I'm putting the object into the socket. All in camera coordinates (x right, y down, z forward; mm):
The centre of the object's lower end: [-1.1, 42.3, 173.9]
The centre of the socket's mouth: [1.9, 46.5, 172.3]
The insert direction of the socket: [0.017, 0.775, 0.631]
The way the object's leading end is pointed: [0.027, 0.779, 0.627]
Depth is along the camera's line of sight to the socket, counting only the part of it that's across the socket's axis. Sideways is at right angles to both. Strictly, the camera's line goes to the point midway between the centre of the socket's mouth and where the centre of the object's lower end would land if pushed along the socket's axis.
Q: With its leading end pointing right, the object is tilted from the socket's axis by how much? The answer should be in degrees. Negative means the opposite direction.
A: +0.6

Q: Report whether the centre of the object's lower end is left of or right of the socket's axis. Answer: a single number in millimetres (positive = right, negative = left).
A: -3

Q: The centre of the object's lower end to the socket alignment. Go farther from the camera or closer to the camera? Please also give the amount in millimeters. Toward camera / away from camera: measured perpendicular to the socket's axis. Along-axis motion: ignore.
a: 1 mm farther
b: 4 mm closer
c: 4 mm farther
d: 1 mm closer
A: b

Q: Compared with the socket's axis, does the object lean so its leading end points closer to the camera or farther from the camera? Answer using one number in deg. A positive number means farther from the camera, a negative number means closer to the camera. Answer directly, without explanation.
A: -0.3
